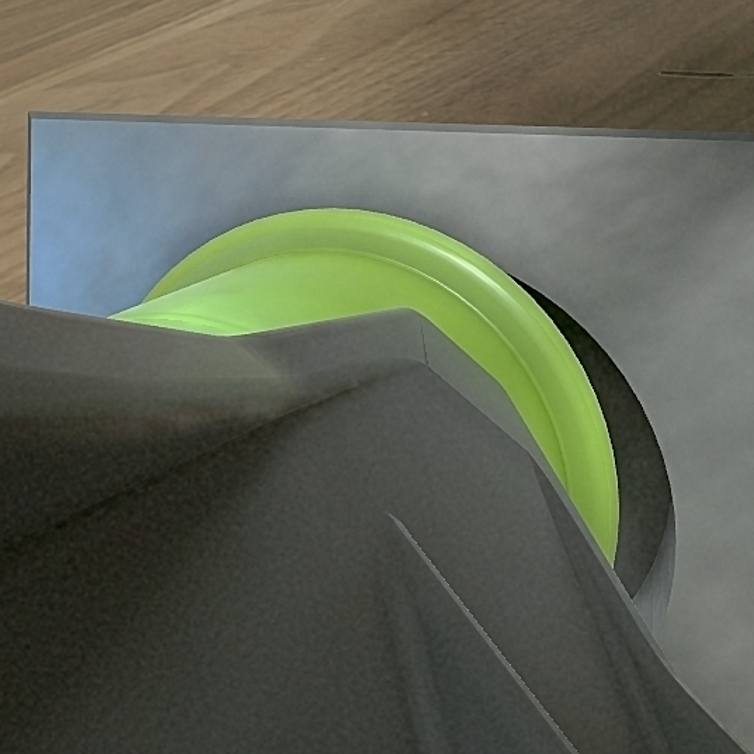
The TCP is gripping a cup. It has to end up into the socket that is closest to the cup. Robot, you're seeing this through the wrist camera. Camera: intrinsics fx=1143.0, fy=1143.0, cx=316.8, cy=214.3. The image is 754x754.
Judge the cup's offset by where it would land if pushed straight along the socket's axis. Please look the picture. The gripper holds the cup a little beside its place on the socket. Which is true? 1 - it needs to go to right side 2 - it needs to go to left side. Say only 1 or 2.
1
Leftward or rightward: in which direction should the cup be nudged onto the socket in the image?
Rightward
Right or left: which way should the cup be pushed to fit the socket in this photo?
It should be pushed to the right.
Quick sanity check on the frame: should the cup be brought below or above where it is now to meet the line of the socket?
Below
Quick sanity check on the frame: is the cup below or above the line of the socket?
Above
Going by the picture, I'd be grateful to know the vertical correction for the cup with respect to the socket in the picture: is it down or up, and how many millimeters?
Down, 4.1 mm
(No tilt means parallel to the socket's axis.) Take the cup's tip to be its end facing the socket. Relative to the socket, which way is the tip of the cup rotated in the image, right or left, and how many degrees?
Right, 5 degrees
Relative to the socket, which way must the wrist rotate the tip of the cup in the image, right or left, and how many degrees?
Left, 5 degrees
